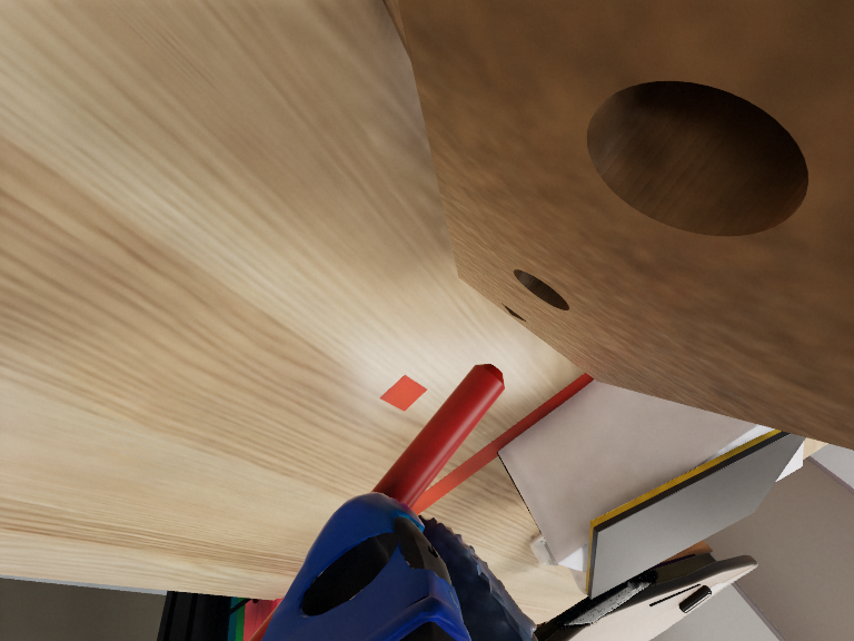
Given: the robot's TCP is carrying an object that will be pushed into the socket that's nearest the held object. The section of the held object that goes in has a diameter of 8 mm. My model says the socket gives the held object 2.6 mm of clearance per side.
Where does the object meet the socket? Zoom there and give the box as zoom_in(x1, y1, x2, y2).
zoom_in(390, 240, 650, 500)
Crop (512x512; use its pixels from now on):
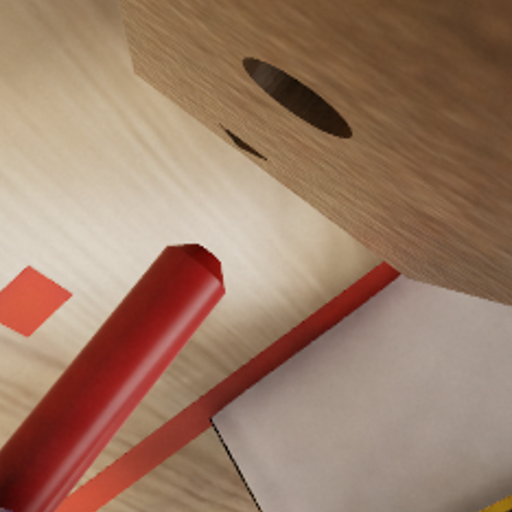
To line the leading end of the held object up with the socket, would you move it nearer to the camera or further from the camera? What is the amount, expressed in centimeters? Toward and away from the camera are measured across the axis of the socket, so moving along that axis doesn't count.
Nearer, 0.6 cm
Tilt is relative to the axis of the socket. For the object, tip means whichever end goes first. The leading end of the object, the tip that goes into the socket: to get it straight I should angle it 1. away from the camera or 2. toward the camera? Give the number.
2
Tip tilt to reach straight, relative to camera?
13.6° toward the camera.
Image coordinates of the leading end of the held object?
(207, 254)
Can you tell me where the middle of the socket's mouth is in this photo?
(295, 98)
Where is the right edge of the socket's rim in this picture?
(350, 137)
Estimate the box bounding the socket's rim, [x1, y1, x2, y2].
[242, 57, 352, 138]
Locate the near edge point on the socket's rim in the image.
(304, 84)
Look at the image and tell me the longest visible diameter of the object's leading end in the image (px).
62 px
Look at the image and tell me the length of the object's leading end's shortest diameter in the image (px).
14 px
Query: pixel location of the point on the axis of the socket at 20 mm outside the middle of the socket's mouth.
(173, 255)
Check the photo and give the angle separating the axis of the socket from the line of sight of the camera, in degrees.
77.1°
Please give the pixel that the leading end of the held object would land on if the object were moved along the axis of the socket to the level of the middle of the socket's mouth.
(309, 124)
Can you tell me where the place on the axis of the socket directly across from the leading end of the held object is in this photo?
(186, 238)
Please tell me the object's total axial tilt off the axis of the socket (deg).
13.7°
